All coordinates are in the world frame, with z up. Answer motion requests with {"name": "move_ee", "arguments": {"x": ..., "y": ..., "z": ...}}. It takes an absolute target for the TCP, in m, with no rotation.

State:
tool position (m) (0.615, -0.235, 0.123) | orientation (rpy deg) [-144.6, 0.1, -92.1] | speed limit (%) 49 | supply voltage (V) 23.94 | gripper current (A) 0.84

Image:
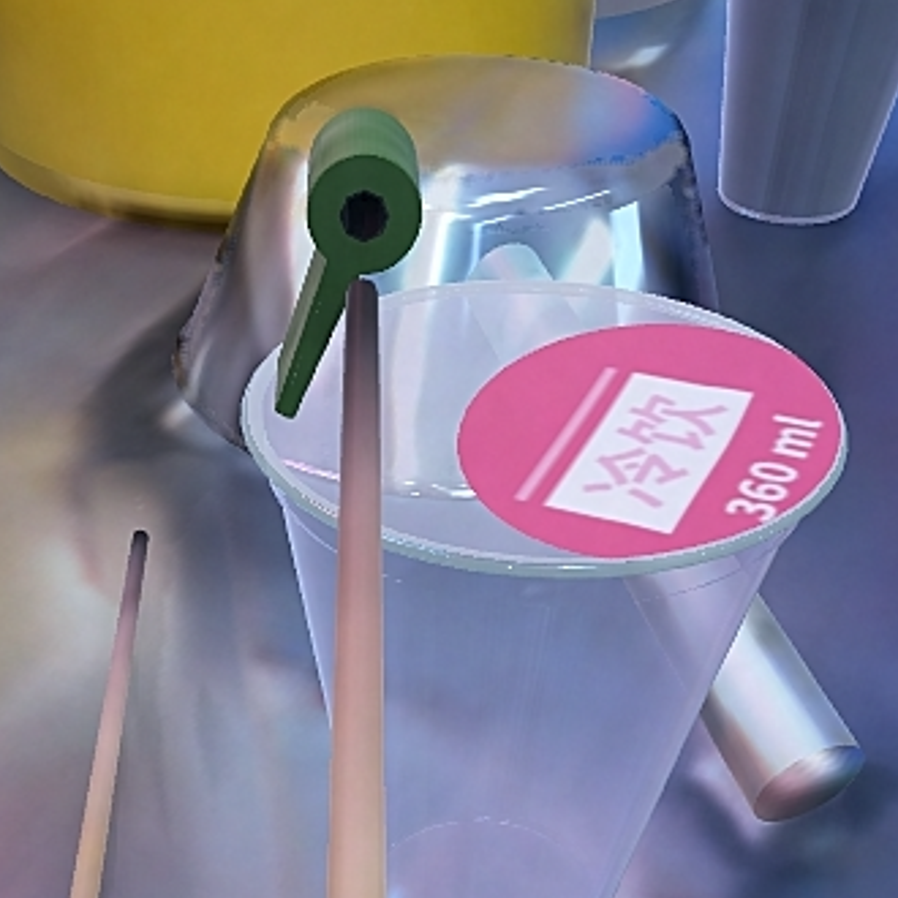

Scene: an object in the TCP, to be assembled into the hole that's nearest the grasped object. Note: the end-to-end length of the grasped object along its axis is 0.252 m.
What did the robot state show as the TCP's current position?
(0.615, -0.235, 0.123)
